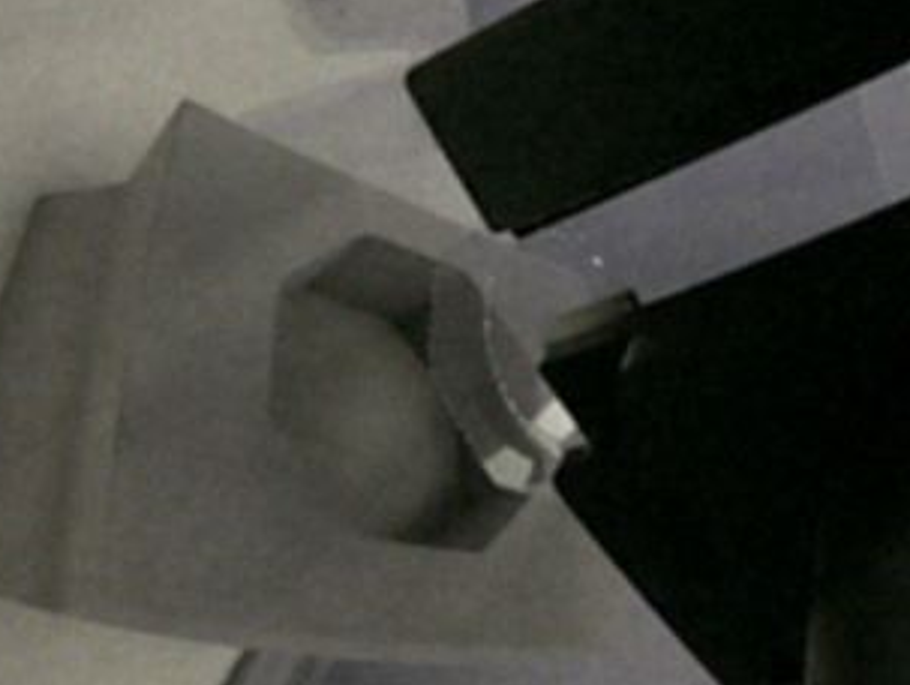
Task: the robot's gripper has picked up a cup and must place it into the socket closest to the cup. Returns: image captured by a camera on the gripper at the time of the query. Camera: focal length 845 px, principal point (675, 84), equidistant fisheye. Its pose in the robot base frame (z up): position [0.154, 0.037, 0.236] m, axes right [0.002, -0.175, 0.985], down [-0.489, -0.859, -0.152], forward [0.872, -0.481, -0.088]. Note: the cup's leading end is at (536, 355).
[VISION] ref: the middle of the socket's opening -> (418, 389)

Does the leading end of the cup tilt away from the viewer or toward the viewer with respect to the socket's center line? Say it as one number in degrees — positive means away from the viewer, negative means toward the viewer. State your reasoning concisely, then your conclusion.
Leading end at (536, 355)
10 mm back along its center line: (573, 344)
If it were straight, that would be at (567, 338)
The difference has a component of 1.8 px away from the viewer
At about 3.05 px/mm, that's 1.8 / 3.05 = 0.6 mm
Its rear end leans asin(0.6 / 10) = 3° that way, so its leading end points toward the viewer
Final answer: -3
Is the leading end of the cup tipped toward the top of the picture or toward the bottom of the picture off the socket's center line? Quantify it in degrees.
up, 10°
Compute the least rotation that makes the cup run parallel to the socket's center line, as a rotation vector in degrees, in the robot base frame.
[-10, 2, -2]
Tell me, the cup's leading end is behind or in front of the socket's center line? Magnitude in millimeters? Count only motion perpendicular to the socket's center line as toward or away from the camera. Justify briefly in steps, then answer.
Leading end at (536, 355), socket at (418, 389)
Gap along the axis ≈ 23.2 mm
Pushed straight in, it lands at (470, 390)
Its miss has a component of 44.7 px away from the viewer
Scale that way ≈ 3.26 px/mm
Offset = 44.7 / 3.26 = 13.7 mm
Final answer: behind, 13.7 mm
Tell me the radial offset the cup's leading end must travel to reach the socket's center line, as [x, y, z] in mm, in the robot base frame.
[-8.0, 10.3, -7.2]
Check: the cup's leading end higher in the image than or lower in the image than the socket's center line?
lower
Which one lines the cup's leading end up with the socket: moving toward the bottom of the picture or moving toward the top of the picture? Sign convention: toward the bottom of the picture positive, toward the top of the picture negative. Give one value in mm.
-5.8
